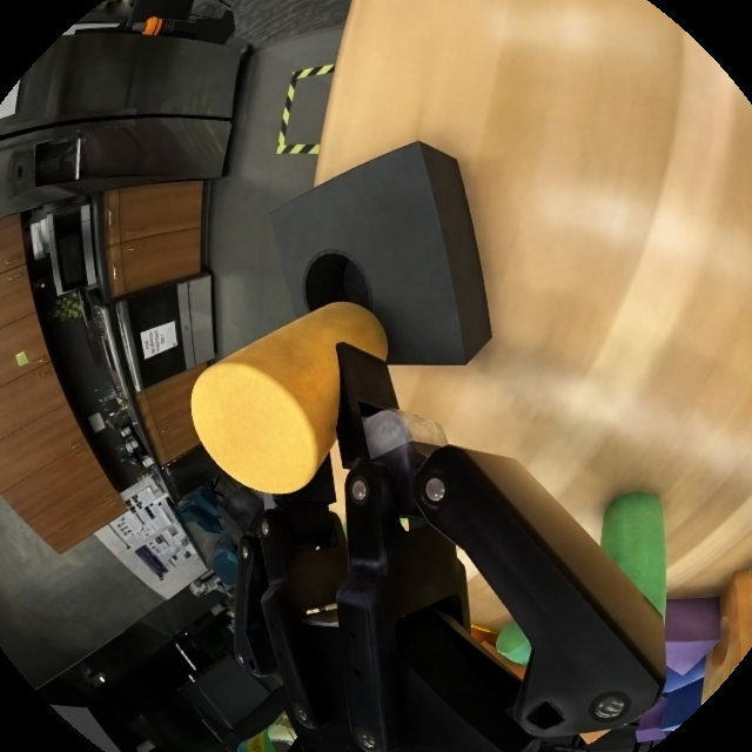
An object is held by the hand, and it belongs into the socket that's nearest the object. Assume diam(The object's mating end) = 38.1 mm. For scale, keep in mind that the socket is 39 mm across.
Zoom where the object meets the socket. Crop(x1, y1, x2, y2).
crop(110, 140, 520, 550)
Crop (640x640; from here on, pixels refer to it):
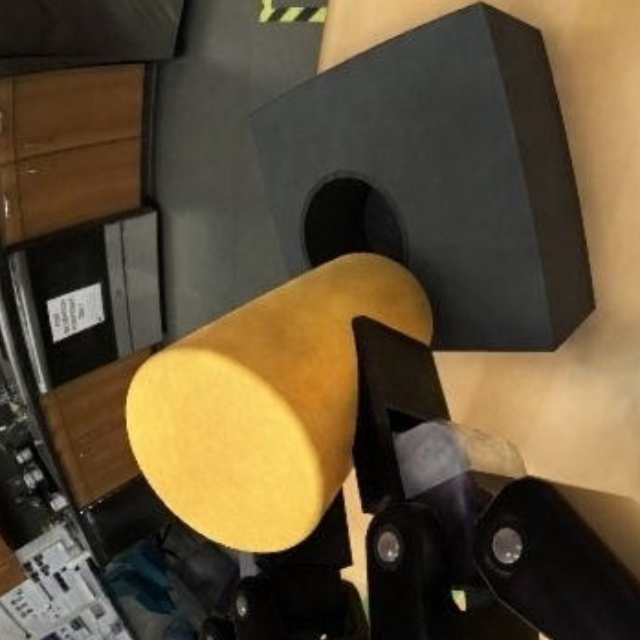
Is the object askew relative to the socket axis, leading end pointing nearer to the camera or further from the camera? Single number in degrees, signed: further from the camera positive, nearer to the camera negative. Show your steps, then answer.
If it were straight, the object would be seen about 46° from end-on
It's seen about 26° from end-on
Its back end leans 46 - 26 = 20° nearer to the camera, so its leading end points further from the camera
So: 20
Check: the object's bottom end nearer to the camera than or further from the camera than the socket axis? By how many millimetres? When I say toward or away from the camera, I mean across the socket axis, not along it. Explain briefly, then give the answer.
Leading end at (366, 318), socket at (349, 242)
Gap along the axis ≈ 8.2 mm
Pushed straight in, it lands at (385, 310)
Its miss has a component of 8.8 px nearer to the camera
Scale that way ≈ 2.49 px/mm
Offset = 8.8 / 2.49 = 3.5 mm
So: nearer, 3.5 mm
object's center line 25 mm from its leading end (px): (332, 350)
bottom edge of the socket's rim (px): (373, 304)
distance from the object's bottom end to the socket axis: 22.4 mm
